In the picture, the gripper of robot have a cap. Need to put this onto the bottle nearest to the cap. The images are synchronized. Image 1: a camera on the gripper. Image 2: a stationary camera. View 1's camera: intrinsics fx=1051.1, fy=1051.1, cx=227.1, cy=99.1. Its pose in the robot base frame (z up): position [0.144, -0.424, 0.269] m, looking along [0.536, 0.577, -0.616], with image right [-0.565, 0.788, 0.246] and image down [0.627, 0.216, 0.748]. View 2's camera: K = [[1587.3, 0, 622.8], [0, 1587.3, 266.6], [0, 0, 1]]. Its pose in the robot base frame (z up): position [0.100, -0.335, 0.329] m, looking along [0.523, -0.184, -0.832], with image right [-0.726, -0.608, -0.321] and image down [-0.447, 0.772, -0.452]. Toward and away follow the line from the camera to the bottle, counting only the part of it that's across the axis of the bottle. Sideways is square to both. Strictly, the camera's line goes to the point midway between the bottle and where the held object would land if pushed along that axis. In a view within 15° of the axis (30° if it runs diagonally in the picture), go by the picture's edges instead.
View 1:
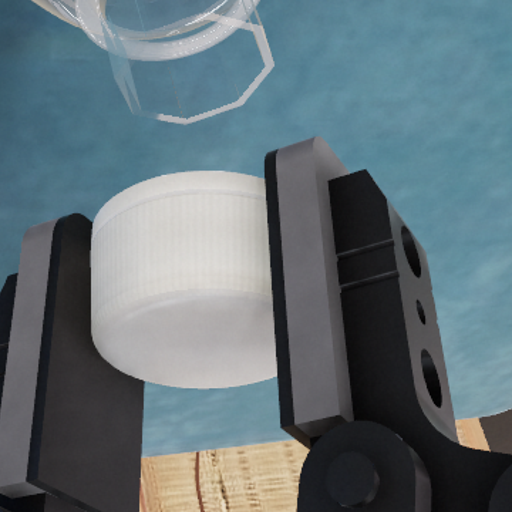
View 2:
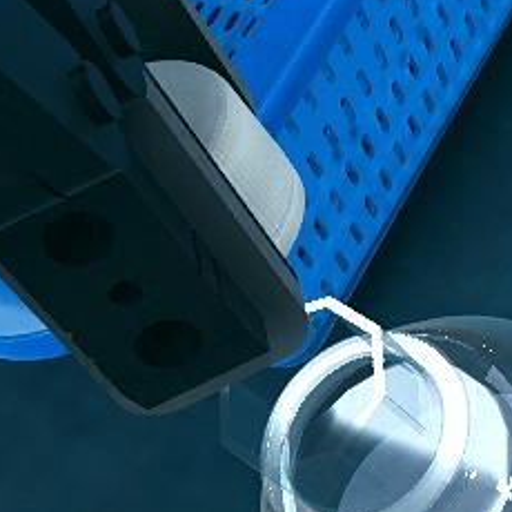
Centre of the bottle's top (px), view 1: [196, 71]
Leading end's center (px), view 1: [205, 231]
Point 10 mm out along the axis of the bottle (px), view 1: [211, 120]
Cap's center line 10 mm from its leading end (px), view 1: [206, 297]
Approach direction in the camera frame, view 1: [-0.25, -0.75, 0.62]
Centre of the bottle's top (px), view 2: [300, 385]
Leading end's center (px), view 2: [185, 247]
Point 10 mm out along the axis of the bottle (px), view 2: [260, 354]
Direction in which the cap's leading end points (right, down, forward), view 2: [0.32, 0.64, 0.70]
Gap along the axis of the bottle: 28 mm
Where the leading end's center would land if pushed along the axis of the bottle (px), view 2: [305, 348]
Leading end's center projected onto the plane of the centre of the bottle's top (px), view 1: [162, 78]

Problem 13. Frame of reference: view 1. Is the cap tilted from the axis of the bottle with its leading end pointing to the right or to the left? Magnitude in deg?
13 degrees right

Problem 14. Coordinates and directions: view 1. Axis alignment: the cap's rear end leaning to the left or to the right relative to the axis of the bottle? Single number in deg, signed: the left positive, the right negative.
13

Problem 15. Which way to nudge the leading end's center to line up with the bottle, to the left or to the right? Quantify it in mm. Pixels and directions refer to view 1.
5 mm right
